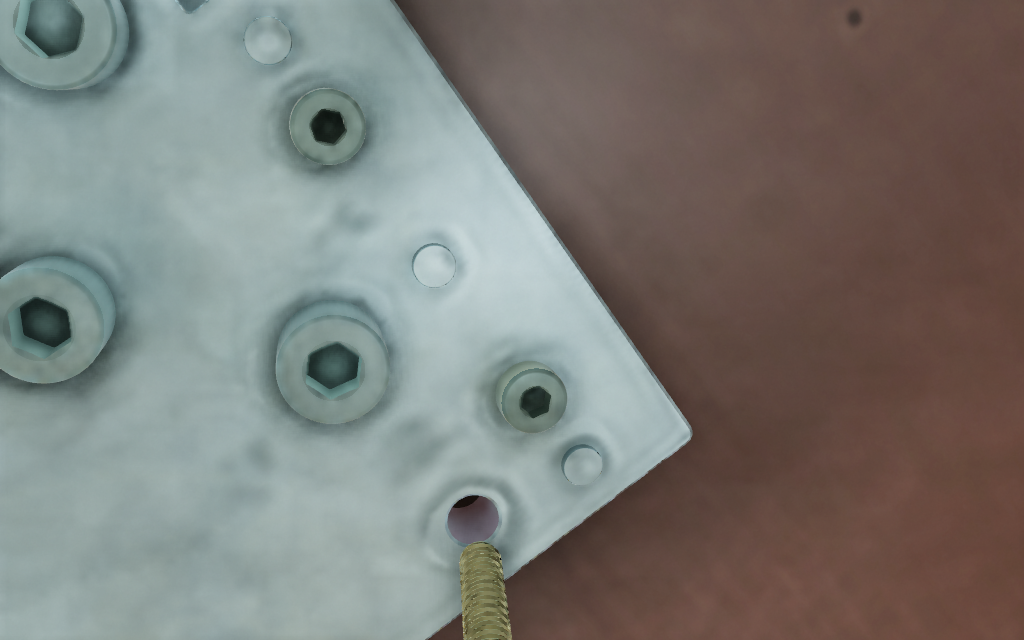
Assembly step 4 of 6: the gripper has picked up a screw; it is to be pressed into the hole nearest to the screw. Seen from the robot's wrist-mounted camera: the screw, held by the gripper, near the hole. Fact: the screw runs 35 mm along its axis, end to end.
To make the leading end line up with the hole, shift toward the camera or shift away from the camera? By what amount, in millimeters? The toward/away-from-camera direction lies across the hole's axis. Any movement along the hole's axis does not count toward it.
0 mm

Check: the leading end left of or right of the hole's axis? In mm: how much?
Left, 1 mm

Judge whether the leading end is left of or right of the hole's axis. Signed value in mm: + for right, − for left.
-1
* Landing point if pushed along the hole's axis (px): [467, 523]
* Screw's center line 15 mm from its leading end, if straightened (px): [504, 618]
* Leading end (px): [480, 555]
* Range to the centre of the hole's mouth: 13.5 cm

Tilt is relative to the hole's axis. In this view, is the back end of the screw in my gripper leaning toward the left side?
Yes

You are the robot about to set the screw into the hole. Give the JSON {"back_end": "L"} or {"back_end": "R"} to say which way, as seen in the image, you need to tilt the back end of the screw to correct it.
{"back_end": "R"}

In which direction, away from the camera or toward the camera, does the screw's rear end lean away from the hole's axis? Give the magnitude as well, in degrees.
Away, 1°

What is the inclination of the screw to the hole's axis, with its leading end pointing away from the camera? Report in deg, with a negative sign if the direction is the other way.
-1
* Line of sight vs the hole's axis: 25°

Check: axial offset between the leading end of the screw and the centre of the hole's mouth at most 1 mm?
No
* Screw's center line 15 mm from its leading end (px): [486, 627]
